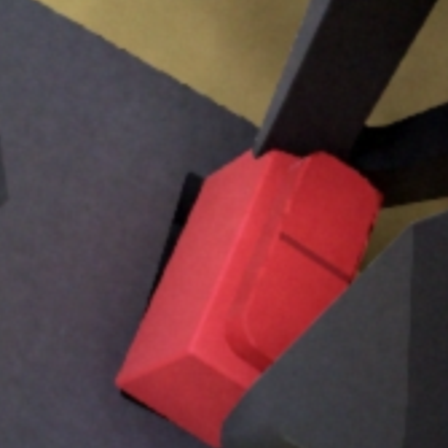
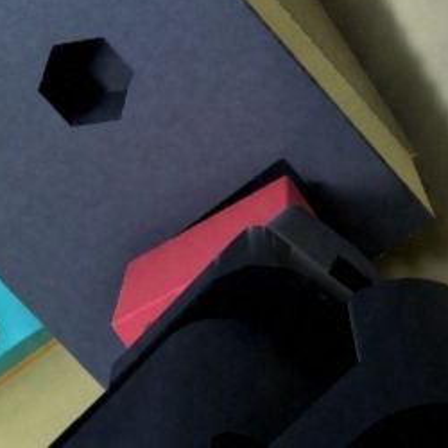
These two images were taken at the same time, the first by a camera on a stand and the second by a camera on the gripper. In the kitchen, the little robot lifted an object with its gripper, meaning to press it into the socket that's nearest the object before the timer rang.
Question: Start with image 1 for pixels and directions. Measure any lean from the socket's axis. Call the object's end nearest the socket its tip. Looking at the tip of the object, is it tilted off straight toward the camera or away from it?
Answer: Away
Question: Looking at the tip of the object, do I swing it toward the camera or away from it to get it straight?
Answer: Toward
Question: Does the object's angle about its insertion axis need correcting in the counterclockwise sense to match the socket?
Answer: Yes.
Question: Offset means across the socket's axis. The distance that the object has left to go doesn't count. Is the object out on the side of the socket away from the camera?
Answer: No
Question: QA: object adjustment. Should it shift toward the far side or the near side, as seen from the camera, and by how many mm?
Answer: Far side, 1.0 mm
